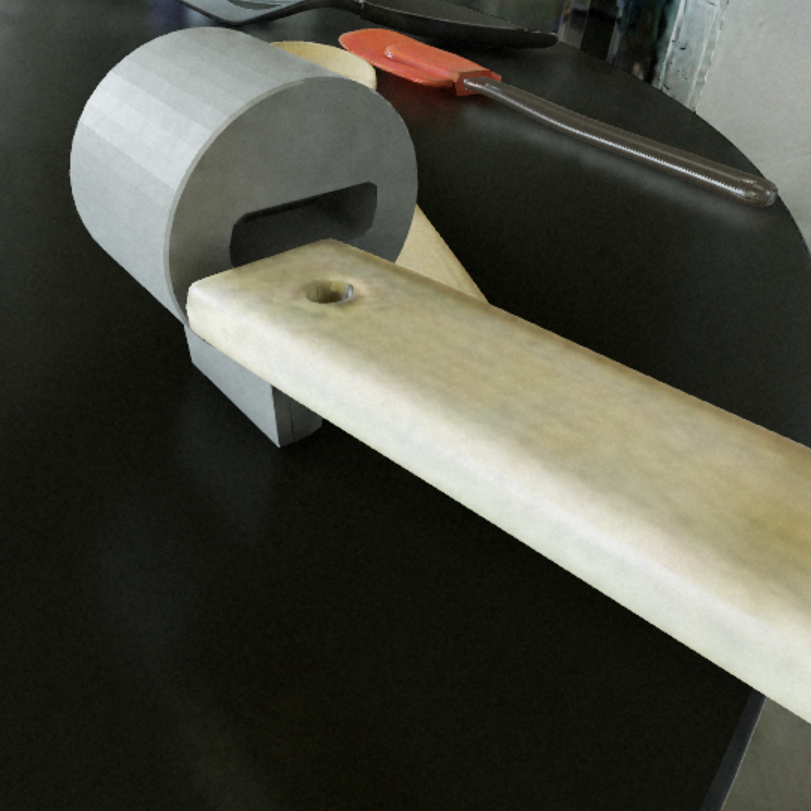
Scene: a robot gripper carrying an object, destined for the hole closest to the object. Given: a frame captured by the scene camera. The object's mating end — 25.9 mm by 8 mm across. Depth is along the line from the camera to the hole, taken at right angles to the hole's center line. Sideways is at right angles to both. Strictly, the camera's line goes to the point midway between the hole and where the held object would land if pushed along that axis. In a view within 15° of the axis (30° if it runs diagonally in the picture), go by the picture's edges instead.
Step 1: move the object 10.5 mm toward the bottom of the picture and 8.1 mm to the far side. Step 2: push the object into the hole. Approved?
Not yet. That move goes the wrong way. Tilt the object's back end 6° toward the bottom of the picture, pivoting on its leading end. Shift the object 10.5 mm toward the top of the picture and 8.1 mm to the far side. Then guide it straight in.
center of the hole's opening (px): [308, 225]
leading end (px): [259, 277]
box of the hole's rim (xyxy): [228, 179, 378, 277]
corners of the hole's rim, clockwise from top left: [228, 216], [378, 179], [374, 232], [230, 277]
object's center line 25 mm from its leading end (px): [379, 344]
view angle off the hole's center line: 44°
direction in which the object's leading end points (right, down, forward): [-0.74, -0.31, 0.59]
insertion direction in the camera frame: [-0.70, -0.40, 0.59]
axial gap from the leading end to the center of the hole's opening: 6.7 mm
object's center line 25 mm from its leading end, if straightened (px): [370, 362]
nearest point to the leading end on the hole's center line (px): [334, 242]
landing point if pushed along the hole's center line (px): [234, 258]
